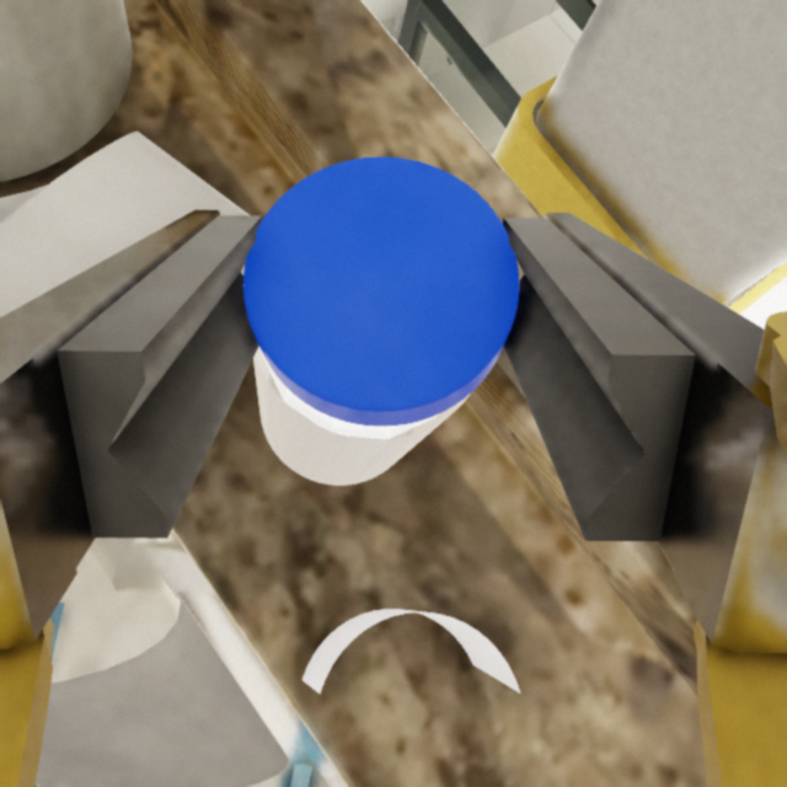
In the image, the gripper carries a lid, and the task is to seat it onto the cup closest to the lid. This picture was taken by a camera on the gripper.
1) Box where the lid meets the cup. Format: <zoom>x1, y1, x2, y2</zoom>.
<zoom>200, 200, 560, 560</zoom>
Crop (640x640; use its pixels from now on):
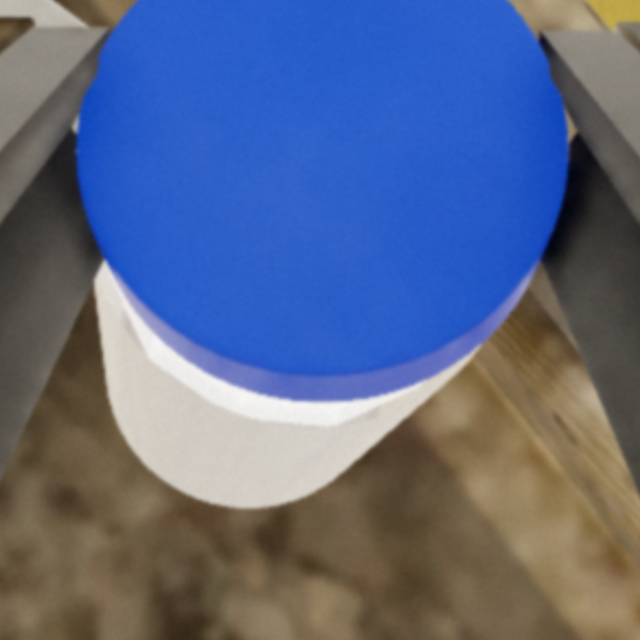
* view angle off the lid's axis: 23°
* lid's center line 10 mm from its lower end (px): (322, 136)
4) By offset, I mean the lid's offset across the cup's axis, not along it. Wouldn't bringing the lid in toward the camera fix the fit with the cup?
Yes
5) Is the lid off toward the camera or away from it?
away
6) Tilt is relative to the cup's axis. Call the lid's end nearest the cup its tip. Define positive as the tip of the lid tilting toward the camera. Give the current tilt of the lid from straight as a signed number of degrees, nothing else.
-6
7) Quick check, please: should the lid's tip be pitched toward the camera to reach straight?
Yes
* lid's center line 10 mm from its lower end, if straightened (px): (341, 132)
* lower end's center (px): (323, 179)
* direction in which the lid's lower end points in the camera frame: [-0.01, 0.27, 0.96]
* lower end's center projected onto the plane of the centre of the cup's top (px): (314, 202)
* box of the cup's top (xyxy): [111, 55, 486, 408]
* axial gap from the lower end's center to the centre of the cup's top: 6 mm
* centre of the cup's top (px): (304, 225)
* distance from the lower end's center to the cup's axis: 3 mm
